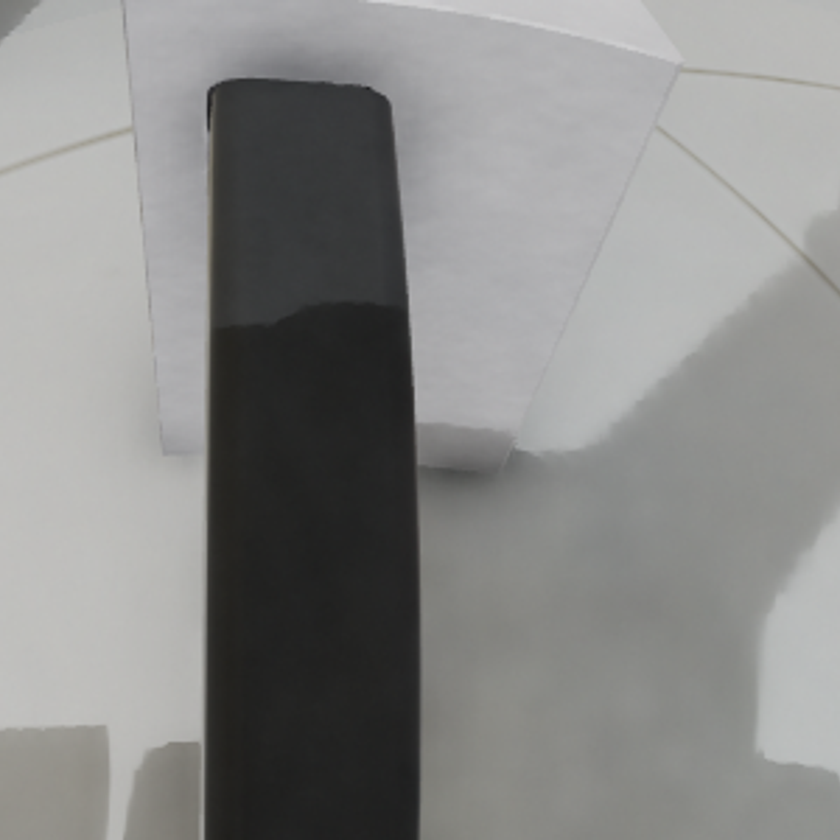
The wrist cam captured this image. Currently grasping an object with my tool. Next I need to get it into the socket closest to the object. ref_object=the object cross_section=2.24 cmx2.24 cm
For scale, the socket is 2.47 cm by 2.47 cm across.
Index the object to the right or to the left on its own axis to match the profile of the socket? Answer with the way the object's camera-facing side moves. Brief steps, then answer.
Across its leading end, its midline runs from (210, 128) to (380, 140)
Matched to the socket, that would run from (210, 130) to (381, 138)
So it's rolled about 3° to the right
Answer: left
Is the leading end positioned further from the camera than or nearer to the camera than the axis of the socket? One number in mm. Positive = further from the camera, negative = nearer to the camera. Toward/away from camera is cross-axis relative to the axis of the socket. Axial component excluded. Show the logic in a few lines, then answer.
Leading end at (296, 132), socket at (293, 147)
Gap along the axis ≈ 4.6 mm
Pushed straight in, it lands at (295, 117)
Its miss has a component of 29.9 px nearer to the camera
Scale that way ≈ 5.35 px/mm
Offset = 29.9 / 5.35 = 5.6 mm
Answer: -5.6
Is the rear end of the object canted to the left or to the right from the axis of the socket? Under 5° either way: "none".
none
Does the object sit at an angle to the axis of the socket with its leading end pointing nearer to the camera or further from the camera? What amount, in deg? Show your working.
Leading end at (296, 132)
50 mm back along its center line: (303, 424)
If it were straight, that would be at (312, 360)
The difference has a component of 74.0 px further from the camera
At about 5.81 px/mm, that's 74.0 / 5.81 = 12.7 mm
Its rear end leans asin(12.7 / 50) = 15° that way, so its leading end points nearer to the camera
Answer: nearer, 15°
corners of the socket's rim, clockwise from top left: (202, 78), (393, 88), (372, 215), (204, 207)
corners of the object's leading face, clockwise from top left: (213, 74), (396, 89), (366, 187), (207, 176)
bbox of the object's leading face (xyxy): [207, 74, 396, 187]
